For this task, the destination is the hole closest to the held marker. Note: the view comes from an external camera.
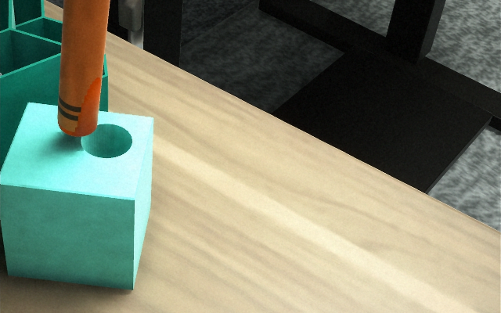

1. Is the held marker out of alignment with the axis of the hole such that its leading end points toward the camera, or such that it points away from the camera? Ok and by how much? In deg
4 degrees away
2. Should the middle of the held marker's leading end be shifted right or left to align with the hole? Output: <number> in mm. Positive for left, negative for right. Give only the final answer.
-10.5
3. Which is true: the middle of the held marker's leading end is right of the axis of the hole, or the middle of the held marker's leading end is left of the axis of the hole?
Left
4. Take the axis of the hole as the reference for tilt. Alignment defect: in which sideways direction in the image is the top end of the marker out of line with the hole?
Right
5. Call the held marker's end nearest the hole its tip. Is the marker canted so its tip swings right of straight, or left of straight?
Left
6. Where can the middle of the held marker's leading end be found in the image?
(77, 123)
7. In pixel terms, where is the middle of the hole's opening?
(106, 140)
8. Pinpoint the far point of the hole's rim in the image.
(106, 123)
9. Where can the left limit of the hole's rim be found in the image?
(80, 141)
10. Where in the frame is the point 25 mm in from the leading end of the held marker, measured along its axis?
(81, 73)
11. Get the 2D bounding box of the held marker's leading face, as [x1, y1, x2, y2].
[57, 110, 97, 137]
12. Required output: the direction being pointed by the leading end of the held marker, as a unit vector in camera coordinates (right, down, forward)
[-0.20, 0.68, 0.71]
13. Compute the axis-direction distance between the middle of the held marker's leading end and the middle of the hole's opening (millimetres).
7.6
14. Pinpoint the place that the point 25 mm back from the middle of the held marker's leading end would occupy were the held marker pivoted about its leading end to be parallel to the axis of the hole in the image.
(75, 70)
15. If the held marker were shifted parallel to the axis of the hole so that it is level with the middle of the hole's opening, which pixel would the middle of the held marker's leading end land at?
(78, 138)
